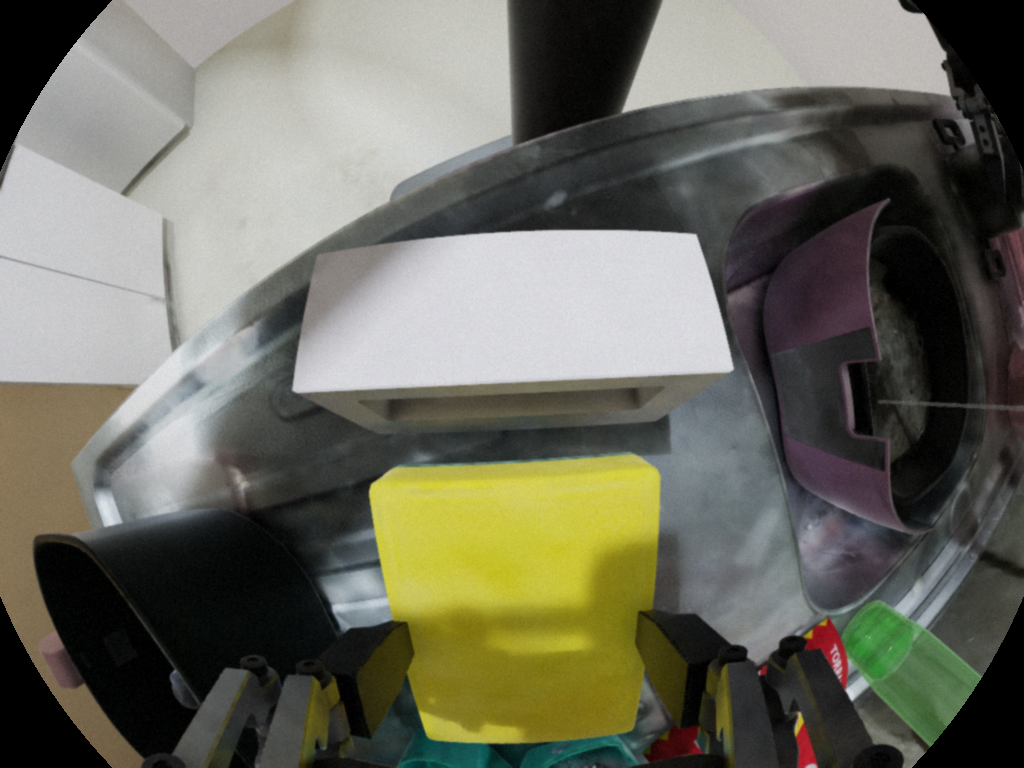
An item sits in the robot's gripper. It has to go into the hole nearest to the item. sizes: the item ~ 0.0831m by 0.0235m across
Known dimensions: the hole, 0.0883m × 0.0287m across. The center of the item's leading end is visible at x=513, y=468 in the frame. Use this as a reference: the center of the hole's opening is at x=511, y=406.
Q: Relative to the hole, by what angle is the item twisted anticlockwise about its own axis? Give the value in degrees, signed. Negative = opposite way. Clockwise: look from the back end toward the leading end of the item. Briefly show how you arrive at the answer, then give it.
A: Across its leading end, its midline runs from x=381, y=472 to x=646, y=457
Matched to the hole, that would run from x=381, y=472 to x=646, y=457
So it's rolled about 0°
Answer: 0

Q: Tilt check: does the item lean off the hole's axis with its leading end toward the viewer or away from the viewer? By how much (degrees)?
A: 19° toward

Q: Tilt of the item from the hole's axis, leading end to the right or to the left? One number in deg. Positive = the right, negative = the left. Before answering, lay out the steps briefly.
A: Leading end at x=513, y=468
50 mm back along its center line: x=522, y=608
If it were straight, that would be at x=519, y=631
The difference has a component of 3.5 px to the right
At about 3.19 px/mm, that's 3.5 / 3.19 = 1.1 mm
Its back end leans asin(1.1 / 50) = 1° that way, so its leading end points to the left
Answer: -1

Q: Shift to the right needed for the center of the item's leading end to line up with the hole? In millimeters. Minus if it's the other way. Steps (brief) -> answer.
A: Leading end at x=513, y=468, hole at x=511, y=406
Gap along the axis ≈ 18.7 mm
Pushed straight in, it lands at x=510, y=406
Its miss has a component of 1.0 px to the left
Scale that way ≈ 3.29 px/mm
Offset = 1.0 / 3.29 = 0.3 mm
Answer: 0.3

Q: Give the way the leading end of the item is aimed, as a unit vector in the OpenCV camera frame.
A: [-0.06, -1.00, -0.03]
